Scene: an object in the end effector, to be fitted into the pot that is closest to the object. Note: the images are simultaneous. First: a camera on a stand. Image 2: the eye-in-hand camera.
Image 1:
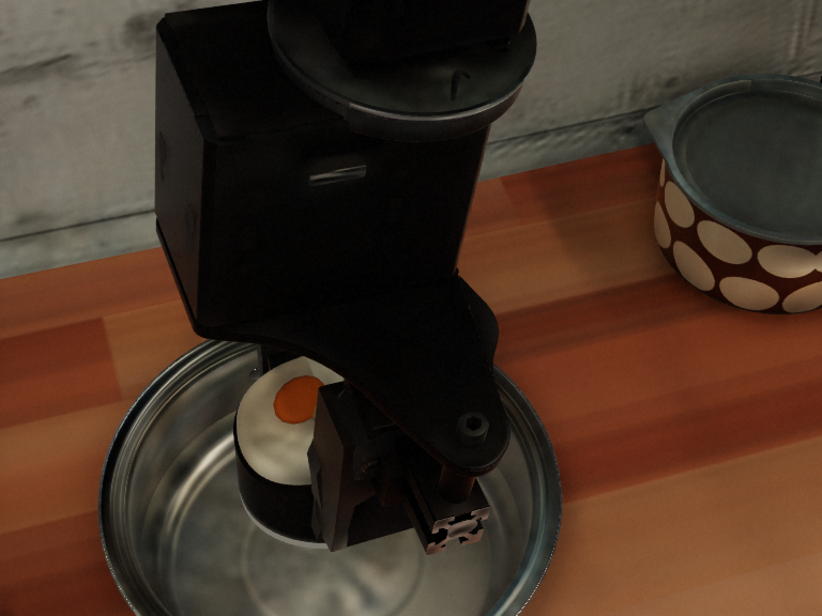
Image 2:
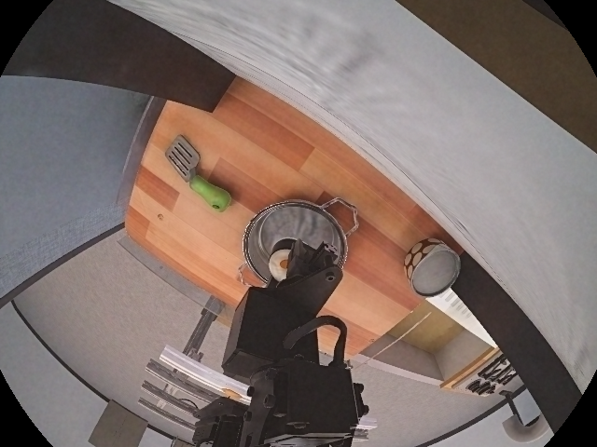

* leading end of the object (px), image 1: (329, 480)
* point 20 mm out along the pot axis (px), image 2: (292, 264)
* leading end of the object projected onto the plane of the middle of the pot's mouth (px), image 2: (293, 252)
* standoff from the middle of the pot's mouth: 0.24 cm
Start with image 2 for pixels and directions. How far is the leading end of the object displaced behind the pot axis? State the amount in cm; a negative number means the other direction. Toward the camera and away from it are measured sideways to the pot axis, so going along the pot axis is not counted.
0.02
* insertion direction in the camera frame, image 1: [-0.03, 0.65, 0.76]
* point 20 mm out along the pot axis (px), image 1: (330, 429)
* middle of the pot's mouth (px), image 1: (331, 484)
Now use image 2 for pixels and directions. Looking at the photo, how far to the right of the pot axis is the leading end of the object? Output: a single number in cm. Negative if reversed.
-0.07
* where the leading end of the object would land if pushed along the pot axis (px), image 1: (329, 486)
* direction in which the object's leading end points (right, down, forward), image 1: [-0.04, 0.64, 0.77]
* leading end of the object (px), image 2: (293, 253)
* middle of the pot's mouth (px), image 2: (294, 252)
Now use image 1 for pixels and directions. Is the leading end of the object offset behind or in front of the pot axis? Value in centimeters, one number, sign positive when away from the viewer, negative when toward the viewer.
-0.06
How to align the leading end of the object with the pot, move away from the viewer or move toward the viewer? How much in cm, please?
away, 0.06 cm
